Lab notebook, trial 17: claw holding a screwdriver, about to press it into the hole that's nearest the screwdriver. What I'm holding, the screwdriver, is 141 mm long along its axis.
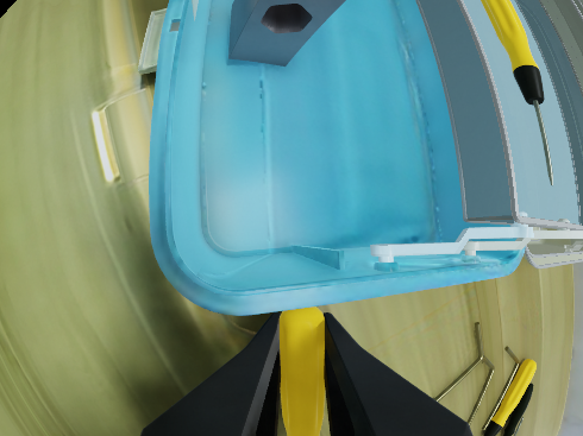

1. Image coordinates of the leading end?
(301, 305)
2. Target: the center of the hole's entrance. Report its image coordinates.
(286, 19)
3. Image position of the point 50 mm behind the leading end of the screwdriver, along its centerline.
(303, 416)
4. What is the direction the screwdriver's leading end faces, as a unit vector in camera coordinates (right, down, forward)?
[0.00, -0.99, -0.16]
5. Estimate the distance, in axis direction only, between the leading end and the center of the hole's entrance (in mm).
129 mm
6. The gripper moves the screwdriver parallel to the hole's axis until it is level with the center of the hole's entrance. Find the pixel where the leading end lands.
(281, 18)
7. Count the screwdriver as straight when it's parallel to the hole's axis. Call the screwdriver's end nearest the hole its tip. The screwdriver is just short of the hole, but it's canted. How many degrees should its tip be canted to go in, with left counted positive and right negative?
+4.4°
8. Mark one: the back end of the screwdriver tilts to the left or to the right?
left
